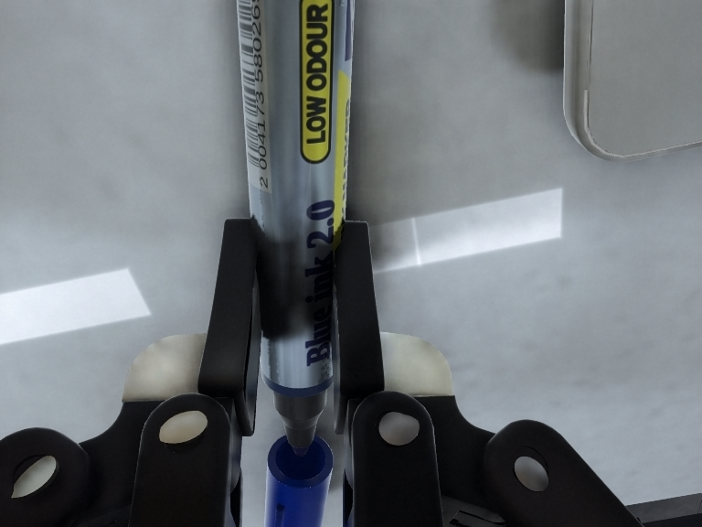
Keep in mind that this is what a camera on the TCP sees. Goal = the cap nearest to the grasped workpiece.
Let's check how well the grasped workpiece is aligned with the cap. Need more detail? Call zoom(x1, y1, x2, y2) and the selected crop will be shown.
zoom(250, 390, 370, 510)
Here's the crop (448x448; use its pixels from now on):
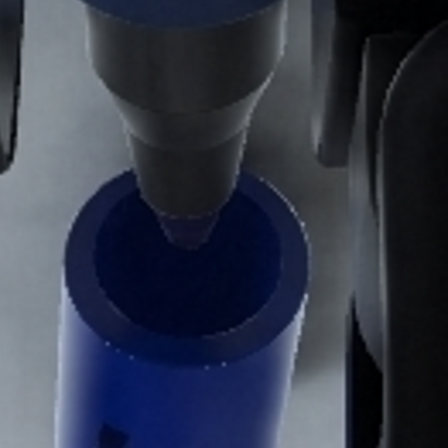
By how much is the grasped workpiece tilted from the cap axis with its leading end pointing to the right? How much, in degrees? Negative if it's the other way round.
5
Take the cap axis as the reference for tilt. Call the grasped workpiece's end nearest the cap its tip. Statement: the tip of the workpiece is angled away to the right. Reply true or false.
true
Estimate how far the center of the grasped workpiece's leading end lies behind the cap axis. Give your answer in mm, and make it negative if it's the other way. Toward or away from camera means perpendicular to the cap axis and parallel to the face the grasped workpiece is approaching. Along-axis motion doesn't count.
0.2
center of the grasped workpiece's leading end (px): [188, 243]
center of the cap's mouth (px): [188, 254]
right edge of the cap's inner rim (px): [283, 263]
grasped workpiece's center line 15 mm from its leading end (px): [186, 99]
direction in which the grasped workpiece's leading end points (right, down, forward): [-0.05, 0.85, 0.53]
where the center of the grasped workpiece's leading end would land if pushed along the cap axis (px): [187, 251]
